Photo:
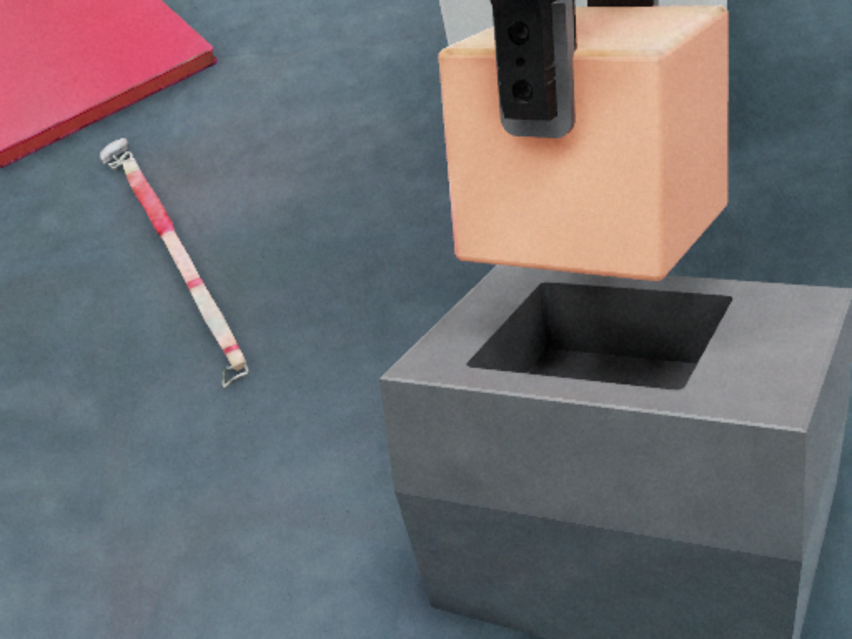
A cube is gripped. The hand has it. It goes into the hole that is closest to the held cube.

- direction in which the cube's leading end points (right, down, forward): [0.10, 0.91, 0.41]
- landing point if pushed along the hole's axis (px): [599, 320]
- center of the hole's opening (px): [603, 330]
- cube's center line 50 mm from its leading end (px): [589, 81]
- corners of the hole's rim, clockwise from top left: [541, 281], [734, 296], [682, 391], [463, 366]
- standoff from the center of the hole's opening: 31.2 mm
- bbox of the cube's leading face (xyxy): [453, 192, 728, 284]
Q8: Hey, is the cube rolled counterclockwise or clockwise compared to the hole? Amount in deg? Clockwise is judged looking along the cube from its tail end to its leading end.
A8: clockwise, 3 deg
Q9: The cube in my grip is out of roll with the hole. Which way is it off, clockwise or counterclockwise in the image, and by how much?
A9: Clockwise, by 3°.
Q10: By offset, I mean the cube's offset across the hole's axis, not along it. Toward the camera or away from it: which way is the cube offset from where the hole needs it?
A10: Away
